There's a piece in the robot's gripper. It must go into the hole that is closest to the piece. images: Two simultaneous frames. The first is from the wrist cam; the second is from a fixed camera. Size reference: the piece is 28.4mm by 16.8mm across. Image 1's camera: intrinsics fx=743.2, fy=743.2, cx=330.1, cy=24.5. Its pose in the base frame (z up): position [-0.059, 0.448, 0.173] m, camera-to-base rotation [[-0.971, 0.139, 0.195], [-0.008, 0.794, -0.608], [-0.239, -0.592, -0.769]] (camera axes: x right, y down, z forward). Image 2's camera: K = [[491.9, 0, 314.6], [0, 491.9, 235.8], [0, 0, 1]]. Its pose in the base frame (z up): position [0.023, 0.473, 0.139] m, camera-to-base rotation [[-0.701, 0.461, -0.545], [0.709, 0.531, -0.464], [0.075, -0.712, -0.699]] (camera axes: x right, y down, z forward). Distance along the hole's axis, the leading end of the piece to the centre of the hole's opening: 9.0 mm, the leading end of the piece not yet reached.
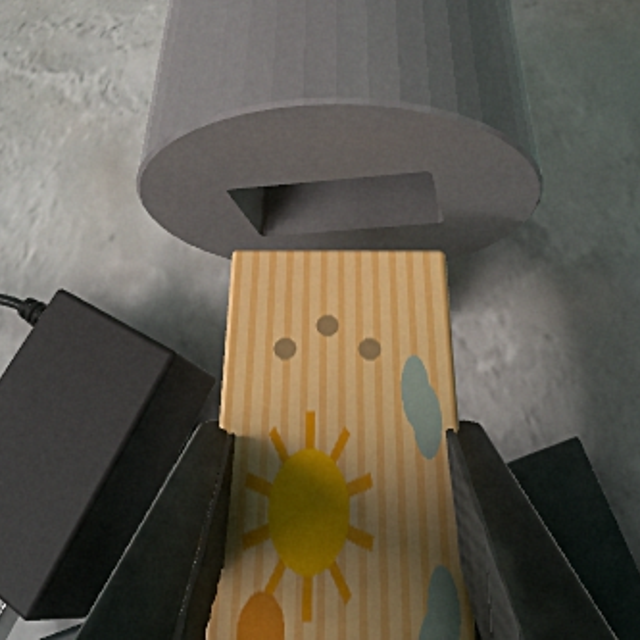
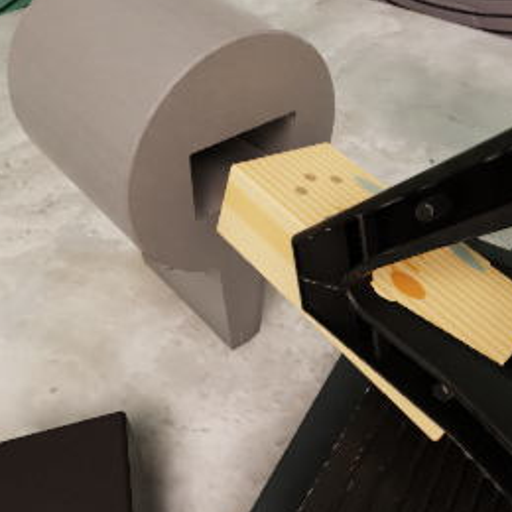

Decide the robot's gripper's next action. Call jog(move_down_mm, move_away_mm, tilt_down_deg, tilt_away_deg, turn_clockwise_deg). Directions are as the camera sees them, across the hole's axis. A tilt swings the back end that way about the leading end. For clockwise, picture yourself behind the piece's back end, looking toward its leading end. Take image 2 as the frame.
jog(0.0, 0.0, -4, -3, -12)
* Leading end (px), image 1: (338, 265)
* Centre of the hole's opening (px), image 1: (338, 206)
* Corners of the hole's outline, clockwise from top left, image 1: (225, 189), (431, 171), (444, 222), (261, 236)
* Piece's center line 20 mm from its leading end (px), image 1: (338, 425)
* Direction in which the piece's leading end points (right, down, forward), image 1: [0.01, -0.84, 0.54]
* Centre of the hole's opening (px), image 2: (247, 165)
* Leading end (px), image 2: (273, 183)
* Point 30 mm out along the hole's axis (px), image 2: (343, 234)
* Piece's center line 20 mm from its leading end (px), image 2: (337, 238)
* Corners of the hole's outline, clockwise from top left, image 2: (188, 154), (296, 110), (291, 172), (195, 222)
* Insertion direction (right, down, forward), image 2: [-0.71, -0.53, 0.46]
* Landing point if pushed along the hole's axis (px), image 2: (247, 164)
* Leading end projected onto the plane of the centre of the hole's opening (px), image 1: (338, 206)
